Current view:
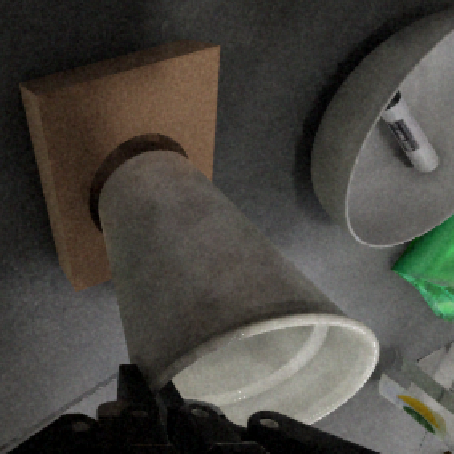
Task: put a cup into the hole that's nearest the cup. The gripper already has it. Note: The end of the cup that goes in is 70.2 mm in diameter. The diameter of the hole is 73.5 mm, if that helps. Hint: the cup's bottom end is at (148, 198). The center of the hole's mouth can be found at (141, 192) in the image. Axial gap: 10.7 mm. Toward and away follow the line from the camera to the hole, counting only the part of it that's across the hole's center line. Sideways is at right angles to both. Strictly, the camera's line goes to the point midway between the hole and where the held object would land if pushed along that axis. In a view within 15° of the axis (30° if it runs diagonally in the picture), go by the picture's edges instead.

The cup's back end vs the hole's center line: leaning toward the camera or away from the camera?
Toward
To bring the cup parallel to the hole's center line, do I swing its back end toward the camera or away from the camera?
Away
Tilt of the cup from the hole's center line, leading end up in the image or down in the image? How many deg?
Up, 12.8°
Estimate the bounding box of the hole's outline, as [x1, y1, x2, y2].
[89, 133, 191, 242]
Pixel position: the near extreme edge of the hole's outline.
(103, 161)
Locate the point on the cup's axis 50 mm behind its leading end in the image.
(173, 246)
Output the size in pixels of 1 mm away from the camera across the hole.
1.2
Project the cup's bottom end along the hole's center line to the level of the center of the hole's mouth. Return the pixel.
(140, 192)
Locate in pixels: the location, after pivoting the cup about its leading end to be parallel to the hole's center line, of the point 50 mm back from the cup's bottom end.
(191, 233)
